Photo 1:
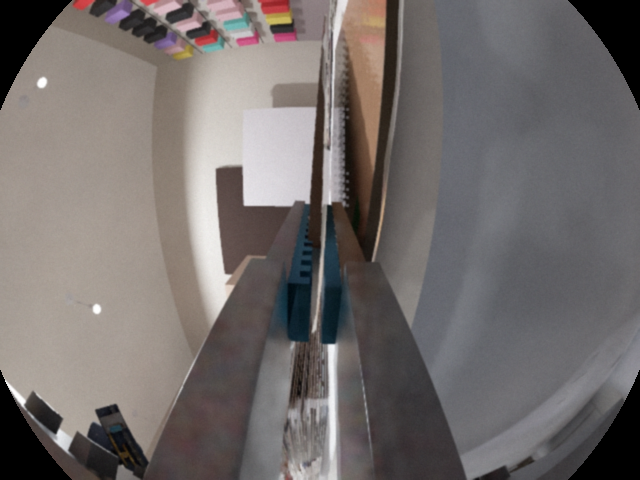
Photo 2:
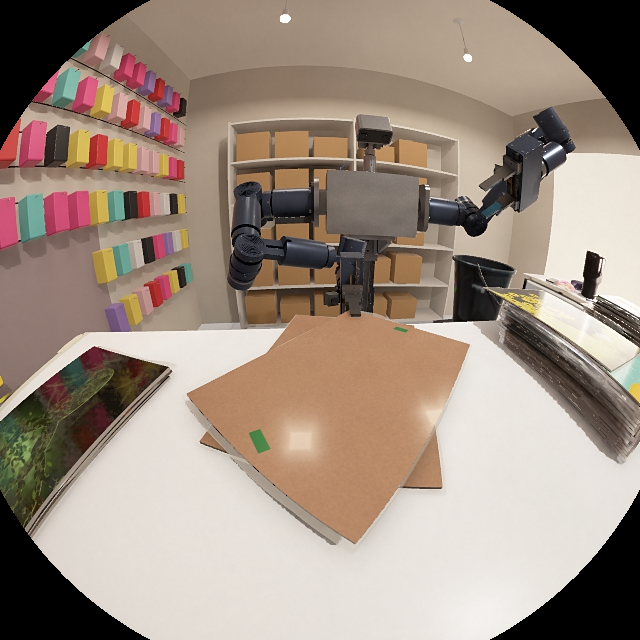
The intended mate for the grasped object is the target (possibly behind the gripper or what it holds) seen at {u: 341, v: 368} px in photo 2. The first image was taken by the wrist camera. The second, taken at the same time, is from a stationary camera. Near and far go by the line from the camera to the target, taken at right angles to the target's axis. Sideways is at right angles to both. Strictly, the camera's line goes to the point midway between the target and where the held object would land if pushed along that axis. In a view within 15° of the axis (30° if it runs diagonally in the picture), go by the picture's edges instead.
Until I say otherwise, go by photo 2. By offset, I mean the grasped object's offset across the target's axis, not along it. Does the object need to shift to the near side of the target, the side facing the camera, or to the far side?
far
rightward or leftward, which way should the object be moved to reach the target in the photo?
leftward
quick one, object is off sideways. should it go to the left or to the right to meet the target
to the left
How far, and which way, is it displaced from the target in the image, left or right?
16.1 mm right
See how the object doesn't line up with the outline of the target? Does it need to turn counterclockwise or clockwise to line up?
counterclockwise
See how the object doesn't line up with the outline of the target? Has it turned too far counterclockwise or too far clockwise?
clockwise
